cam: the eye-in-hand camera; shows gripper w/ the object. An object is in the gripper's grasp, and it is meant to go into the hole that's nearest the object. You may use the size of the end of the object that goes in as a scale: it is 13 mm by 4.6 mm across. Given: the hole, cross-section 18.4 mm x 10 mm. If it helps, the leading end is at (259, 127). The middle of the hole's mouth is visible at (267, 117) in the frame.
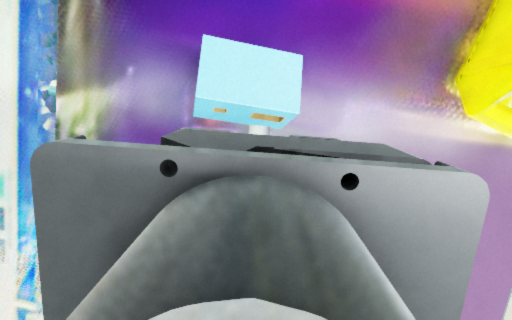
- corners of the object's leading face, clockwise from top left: (249, 124), (271, 126), (270, 129), (248, 127)
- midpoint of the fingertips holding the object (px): (257, 177)
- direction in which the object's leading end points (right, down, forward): [0.07, -0.96, 0.27]
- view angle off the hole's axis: 72°
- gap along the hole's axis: 7 mm
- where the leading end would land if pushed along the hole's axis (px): (260, 116)

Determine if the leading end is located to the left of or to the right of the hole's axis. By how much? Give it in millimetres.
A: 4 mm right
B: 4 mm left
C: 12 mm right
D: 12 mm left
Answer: B

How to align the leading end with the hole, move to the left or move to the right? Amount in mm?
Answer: right, 4 mm

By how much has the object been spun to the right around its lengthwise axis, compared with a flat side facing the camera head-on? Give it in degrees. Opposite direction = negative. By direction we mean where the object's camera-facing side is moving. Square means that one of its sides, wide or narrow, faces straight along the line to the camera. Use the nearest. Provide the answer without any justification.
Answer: 2

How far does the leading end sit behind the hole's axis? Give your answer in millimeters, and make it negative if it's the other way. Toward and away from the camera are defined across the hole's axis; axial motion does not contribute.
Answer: -2

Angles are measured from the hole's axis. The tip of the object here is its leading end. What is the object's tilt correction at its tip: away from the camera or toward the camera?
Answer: The tip needs 5° toward the camera.

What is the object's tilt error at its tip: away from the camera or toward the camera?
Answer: The tip is off by 5° away from the camera.

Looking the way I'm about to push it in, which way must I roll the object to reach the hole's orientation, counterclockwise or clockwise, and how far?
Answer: Clockwise, 12°.

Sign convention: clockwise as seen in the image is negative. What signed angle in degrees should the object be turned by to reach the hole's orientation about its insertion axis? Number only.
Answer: -12
